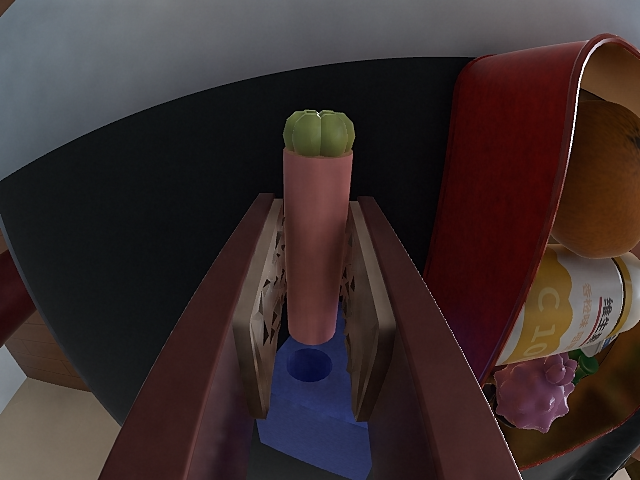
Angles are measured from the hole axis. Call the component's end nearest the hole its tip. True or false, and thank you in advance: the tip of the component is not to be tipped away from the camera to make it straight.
True
